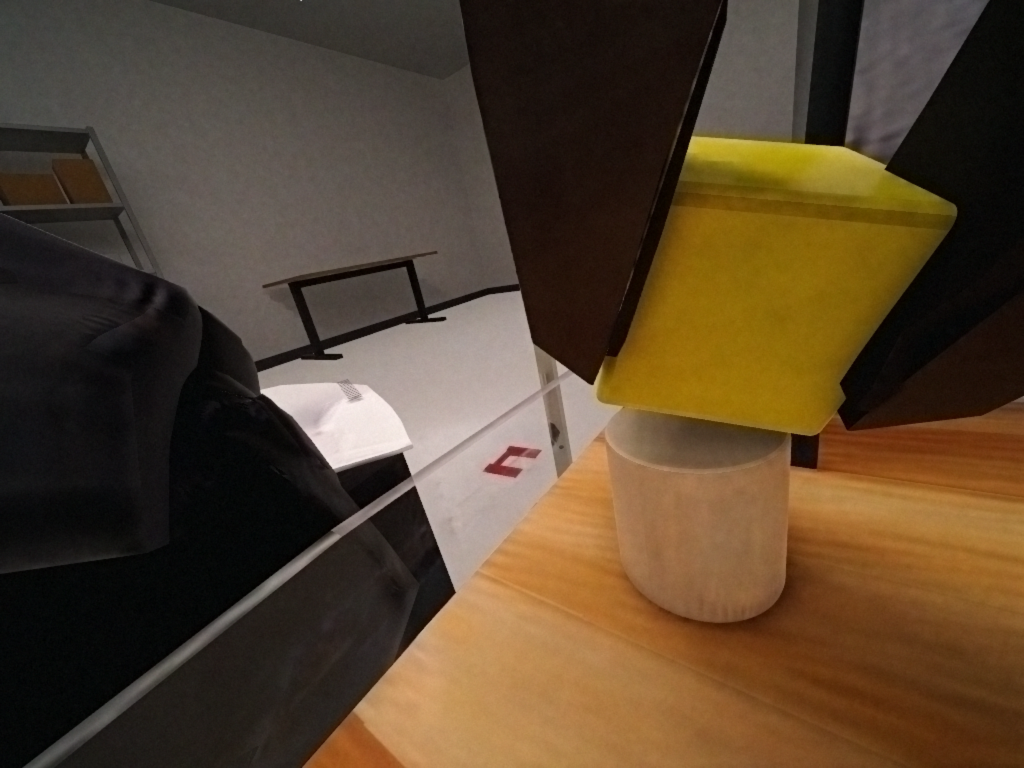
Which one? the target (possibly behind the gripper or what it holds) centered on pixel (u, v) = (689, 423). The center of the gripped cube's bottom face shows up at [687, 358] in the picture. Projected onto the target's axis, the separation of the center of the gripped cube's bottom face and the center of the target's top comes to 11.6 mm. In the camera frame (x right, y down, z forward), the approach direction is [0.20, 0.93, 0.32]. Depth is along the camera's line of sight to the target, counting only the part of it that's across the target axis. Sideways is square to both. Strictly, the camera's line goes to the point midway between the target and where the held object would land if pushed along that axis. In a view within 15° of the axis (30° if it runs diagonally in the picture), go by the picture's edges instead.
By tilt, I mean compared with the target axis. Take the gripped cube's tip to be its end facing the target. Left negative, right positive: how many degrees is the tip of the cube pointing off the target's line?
-19.6°
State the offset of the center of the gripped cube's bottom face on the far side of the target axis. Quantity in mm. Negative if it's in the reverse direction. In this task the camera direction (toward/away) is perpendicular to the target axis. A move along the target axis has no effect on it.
+0.5
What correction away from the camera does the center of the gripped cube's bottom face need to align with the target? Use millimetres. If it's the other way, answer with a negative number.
-0.5
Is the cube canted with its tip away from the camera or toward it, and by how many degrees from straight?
Tip away from the camera, 16.6°
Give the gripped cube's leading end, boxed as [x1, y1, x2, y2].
[594, 303, 818, 442]
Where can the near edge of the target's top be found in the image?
[691, 470]
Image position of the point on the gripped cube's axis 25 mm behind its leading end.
[754, 195]
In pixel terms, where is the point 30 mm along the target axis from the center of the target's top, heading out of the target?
[679, 241]
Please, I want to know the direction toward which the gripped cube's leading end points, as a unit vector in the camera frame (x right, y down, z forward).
[-0.03, 0.75, 0.66]
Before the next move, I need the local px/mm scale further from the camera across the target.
2.7
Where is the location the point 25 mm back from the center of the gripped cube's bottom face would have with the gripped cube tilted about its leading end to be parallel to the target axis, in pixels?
[678, 193]
